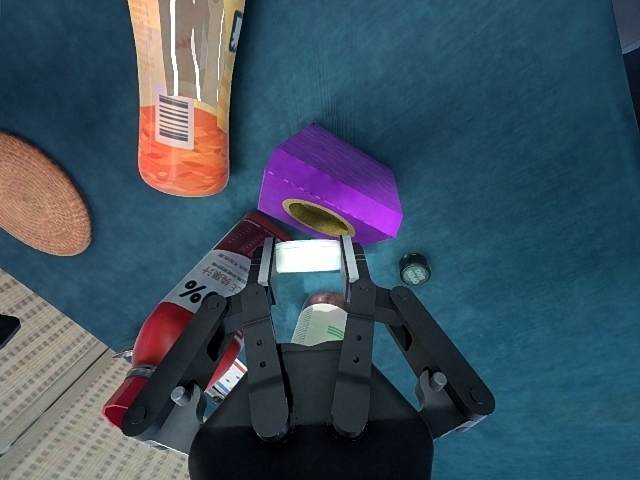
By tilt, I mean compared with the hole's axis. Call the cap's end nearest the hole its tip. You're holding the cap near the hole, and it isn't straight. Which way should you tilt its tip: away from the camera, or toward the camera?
away
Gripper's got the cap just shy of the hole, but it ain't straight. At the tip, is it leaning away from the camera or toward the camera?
Toward
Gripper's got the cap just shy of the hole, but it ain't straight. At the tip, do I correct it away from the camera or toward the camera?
Away
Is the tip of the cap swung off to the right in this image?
No.
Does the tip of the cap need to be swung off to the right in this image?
Yes.
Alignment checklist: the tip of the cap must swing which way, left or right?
right
